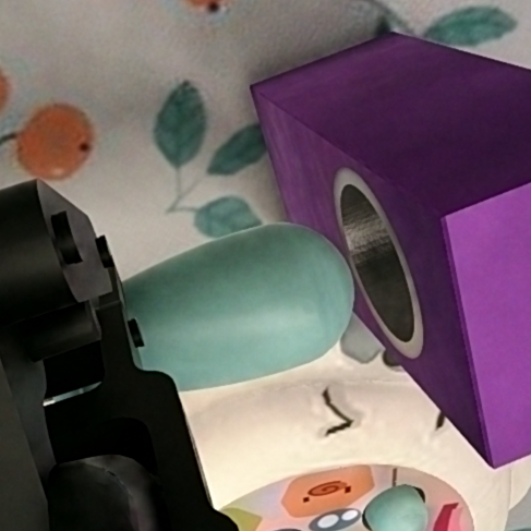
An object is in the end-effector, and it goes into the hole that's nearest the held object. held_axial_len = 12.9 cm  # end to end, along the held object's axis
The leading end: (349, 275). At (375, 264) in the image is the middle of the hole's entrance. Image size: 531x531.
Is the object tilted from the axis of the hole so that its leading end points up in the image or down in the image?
Down
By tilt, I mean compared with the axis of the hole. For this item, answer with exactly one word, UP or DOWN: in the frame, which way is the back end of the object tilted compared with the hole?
UP
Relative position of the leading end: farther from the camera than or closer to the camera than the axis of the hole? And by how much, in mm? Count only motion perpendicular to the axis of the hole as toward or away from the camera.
2.1 mm closer
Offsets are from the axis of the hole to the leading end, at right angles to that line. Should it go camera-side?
No.
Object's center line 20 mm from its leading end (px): (265, 300)
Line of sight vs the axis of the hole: 75°
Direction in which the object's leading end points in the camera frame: [0.96, -0.29, 0.04]
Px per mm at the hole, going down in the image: 4.4
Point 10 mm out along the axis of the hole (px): (335, 279)
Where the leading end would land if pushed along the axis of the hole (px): (377, 264)
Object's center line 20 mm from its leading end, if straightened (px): (268, 307)
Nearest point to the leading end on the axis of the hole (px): (347, 274)
